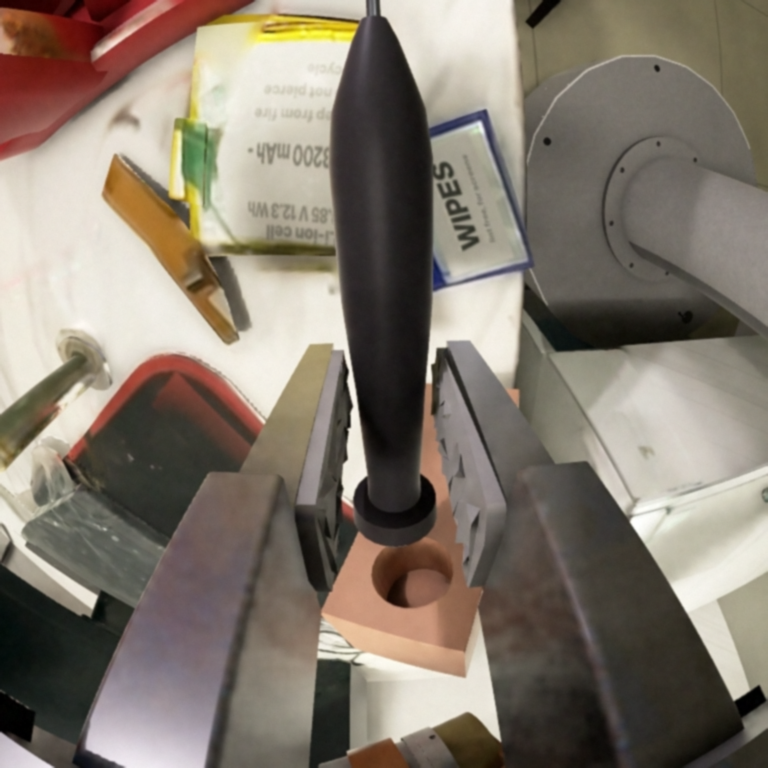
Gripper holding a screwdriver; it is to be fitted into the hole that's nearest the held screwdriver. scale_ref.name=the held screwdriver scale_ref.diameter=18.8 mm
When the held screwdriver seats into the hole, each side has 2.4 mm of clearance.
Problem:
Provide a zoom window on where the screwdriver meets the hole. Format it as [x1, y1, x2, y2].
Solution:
[110, 280, 570, 740]
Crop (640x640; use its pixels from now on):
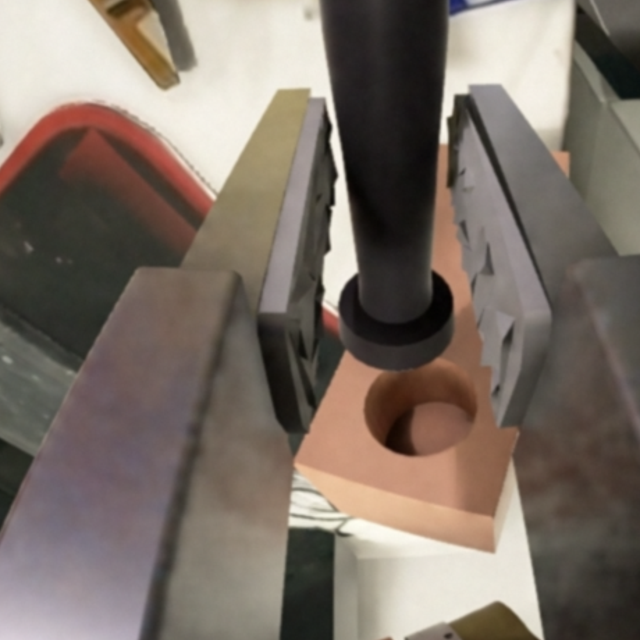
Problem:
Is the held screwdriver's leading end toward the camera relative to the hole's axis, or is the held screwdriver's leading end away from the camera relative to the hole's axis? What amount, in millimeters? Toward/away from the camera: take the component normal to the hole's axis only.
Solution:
0.3 mm away
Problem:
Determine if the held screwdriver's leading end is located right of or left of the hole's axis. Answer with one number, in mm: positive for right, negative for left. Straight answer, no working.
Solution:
-0.1
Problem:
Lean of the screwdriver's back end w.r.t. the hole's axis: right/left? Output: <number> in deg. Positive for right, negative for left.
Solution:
+9
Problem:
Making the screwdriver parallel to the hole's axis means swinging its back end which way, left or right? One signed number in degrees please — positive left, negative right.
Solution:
+9
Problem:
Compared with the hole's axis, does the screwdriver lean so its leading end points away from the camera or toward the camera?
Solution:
Toward
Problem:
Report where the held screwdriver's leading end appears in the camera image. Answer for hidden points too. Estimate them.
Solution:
(397, 332)
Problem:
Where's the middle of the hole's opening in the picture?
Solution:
(420, 404)
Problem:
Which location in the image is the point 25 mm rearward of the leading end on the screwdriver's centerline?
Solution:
(392, 219)
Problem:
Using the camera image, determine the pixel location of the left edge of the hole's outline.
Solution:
(364, 420)
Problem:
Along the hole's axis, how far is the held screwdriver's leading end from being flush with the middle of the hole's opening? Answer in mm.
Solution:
27.8 mm
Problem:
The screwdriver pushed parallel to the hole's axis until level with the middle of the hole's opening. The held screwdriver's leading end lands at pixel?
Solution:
(419, 403)
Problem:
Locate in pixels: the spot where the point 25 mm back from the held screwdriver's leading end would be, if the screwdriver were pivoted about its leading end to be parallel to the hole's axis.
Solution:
(365, 230)
